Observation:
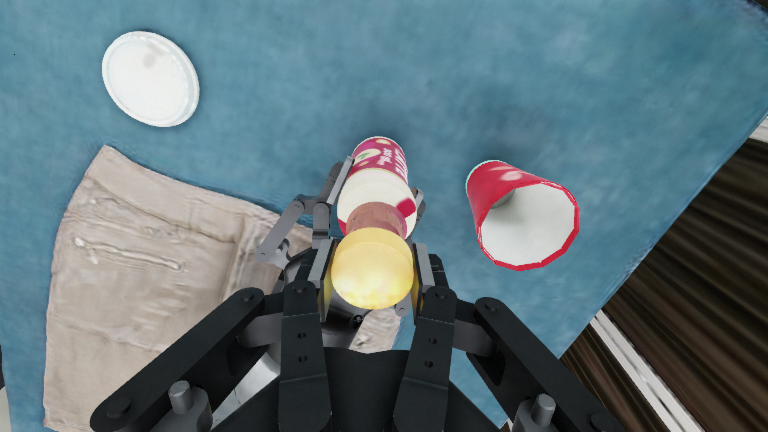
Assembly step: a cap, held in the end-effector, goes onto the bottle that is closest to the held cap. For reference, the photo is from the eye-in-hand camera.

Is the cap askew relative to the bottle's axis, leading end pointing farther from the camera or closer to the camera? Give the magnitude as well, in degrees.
3° closer
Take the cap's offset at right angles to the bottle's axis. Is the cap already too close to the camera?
Yes
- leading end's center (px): [374, 258]
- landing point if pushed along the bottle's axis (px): [375, 231]
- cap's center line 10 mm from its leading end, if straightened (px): [373, 269]
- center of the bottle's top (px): [375, 243]
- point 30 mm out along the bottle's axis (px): [374, 272]
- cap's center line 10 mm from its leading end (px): [373, 270]
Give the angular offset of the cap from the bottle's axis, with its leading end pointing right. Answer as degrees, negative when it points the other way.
0
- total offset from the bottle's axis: 7.6 mm
